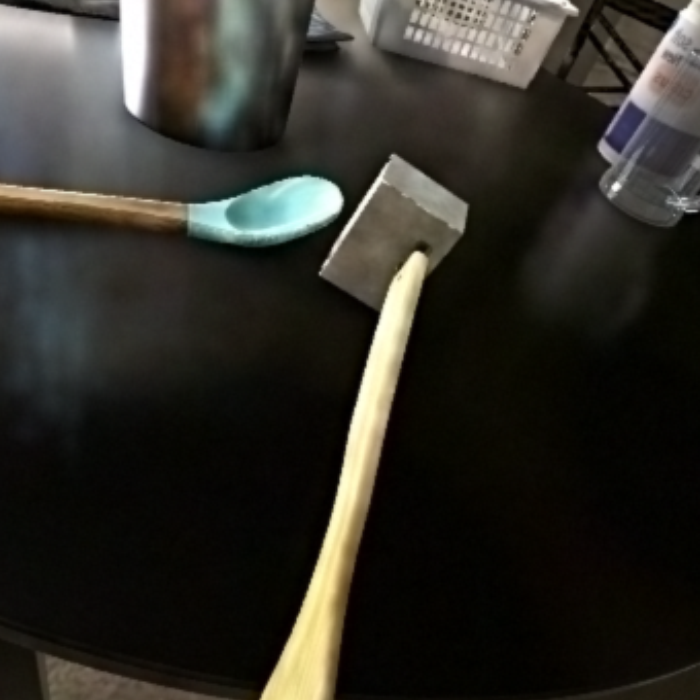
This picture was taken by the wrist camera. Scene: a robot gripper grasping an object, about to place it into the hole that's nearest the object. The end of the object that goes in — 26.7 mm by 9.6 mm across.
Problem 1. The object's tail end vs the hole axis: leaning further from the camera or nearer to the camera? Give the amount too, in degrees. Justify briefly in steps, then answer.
If it were straight, the object would be seen about 33° from end-on
It's seen about 33° from end-on
Its tail end leans 33 - 33 = 0°
Answer: 0°
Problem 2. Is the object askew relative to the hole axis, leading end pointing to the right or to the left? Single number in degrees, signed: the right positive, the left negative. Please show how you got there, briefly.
Leading end at (410, 269)
50 mm back along its center line: (395, 325)
If it were straight, that would be at (394, 324)
The difference has a component of 1.5 px to the right
At about 2.09 px/mm, that's 1.5 / 2.09 = 0.7 mm
Its tail end leans asin(0.7 / 50) = 1° that way, so its leading end points to the left
Answer: -1
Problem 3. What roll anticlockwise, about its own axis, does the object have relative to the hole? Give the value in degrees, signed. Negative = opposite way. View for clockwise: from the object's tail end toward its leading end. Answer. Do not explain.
1
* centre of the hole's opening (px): (413, 260)
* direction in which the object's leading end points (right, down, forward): [0.20, -0.65, 0.73]
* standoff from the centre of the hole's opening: 18.5 mm
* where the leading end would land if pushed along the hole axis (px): (415, 252)
